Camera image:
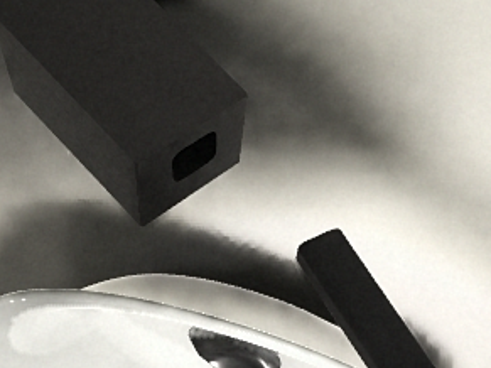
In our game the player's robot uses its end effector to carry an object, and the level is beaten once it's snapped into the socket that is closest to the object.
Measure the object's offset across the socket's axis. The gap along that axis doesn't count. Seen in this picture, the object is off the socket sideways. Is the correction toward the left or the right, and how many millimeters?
Toward the left, 5.7 mm

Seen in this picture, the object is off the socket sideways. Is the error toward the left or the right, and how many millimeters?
Toward the right, 5.7 mm

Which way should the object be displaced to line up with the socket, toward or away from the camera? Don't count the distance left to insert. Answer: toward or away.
away

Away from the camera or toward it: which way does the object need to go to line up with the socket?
away

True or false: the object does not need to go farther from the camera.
False

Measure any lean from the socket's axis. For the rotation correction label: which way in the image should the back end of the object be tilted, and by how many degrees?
Right, 10.7°
